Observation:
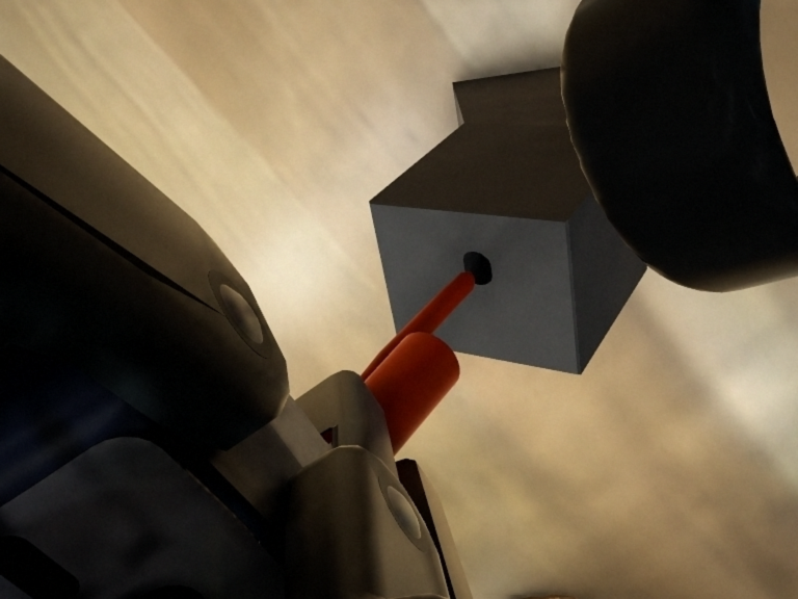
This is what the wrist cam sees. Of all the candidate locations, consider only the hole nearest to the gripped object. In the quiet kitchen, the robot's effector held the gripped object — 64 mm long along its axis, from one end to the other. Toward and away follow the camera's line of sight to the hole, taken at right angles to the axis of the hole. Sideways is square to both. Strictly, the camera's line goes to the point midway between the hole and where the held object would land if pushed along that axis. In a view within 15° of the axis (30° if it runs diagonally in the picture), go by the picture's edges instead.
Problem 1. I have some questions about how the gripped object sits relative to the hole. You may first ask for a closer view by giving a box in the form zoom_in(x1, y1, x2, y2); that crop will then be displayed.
zoom_in(350, 190, 560, 400)
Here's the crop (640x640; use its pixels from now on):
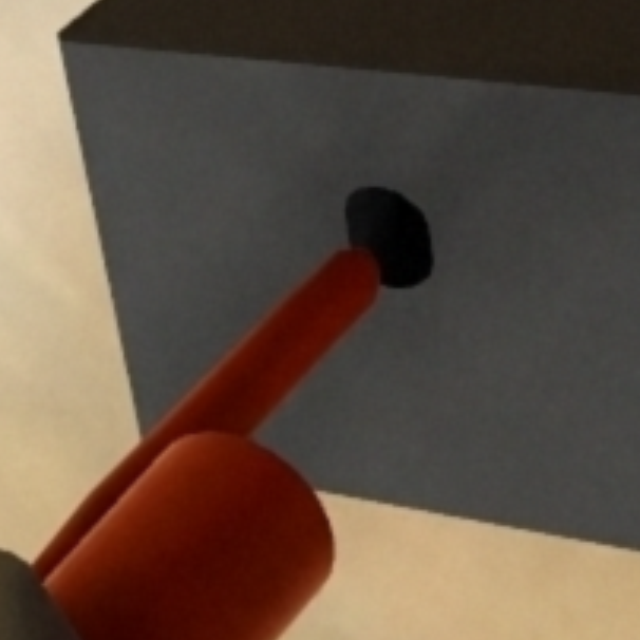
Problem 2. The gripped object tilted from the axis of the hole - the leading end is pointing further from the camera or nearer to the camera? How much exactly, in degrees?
further, 1 degree
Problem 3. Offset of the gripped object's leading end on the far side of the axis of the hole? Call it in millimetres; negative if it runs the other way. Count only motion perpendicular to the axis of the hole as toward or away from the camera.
0.1
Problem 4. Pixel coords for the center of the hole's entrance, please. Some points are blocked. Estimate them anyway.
[389, 238]
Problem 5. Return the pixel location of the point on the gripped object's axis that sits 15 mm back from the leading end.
[227, 413]
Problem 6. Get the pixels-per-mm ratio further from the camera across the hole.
14.1
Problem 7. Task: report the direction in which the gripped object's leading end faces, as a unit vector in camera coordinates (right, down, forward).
[0.50, -0.49, 0.71]
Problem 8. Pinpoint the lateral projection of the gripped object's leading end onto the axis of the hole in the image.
[364, 265]
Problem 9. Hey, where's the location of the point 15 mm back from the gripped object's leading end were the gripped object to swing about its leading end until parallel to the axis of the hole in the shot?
[227, 418]
